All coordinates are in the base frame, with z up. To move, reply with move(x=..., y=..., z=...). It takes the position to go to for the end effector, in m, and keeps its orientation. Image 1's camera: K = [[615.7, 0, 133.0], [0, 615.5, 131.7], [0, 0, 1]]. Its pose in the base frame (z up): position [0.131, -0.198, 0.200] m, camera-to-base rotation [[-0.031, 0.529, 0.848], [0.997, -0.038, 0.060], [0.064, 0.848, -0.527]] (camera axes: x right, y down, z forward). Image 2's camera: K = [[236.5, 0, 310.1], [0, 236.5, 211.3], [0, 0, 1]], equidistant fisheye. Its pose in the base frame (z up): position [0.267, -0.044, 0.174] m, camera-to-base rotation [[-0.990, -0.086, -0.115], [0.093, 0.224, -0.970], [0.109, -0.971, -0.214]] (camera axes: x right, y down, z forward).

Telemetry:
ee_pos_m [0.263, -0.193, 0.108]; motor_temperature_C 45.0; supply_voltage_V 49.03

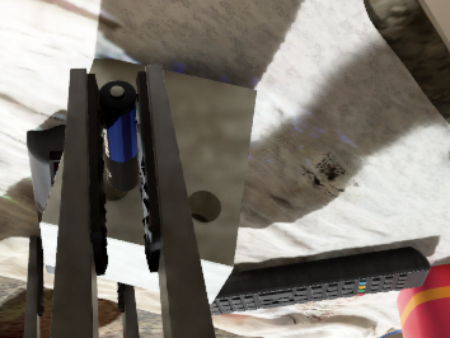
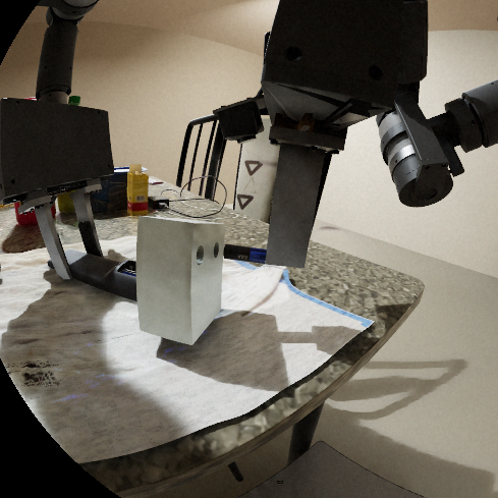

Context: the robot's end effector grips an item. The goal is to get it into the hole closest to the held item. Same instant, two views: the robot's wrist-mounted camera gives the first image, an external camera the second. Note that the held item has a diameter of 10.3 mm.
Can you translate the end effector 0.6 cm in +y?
move(x=0.263, y=-0.187, z=0.108)
